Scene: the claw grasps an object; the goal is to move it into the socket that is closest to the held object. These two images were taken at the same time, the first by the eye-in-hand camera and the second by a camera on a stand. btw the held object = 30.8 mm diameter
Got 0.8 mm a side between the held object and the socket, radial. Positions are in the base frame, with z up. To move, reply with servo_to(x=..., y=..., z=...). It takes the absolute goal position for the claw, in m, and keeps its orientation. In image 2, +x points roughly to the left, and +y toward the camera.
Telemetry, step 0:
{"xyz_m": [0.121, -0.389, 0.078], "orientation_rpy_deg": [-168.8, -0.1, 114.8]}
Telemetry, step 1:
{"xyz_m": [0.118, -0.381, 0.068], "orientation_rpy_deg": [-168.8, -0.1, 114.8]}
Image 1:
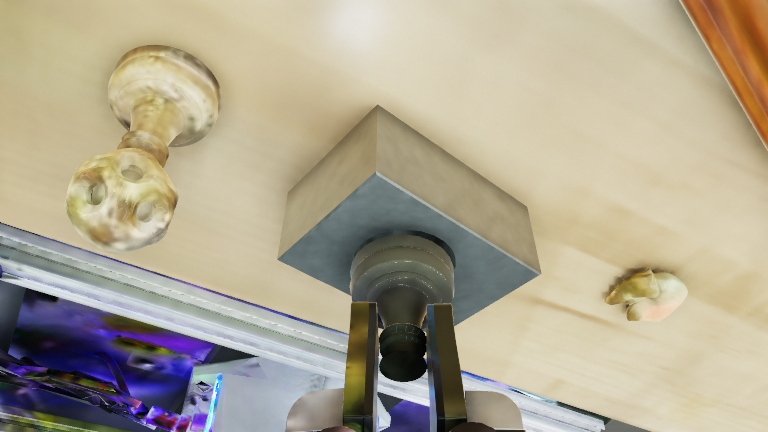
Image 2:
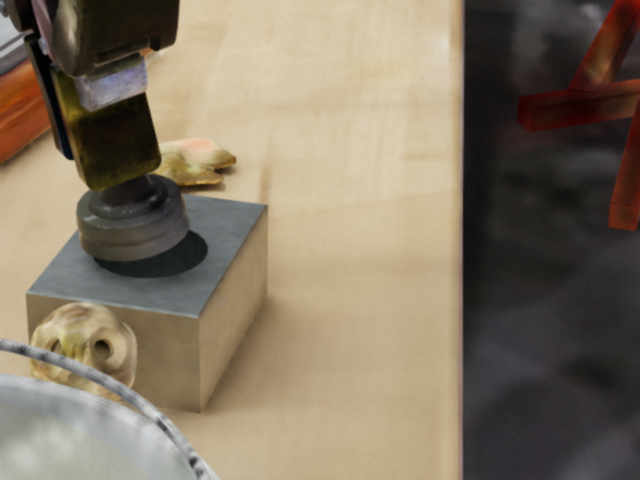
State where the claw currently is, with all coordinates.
[0.118, -0.381, 0.068]
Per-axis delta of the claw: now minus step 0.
[-0.003, 0.008, -0.010]
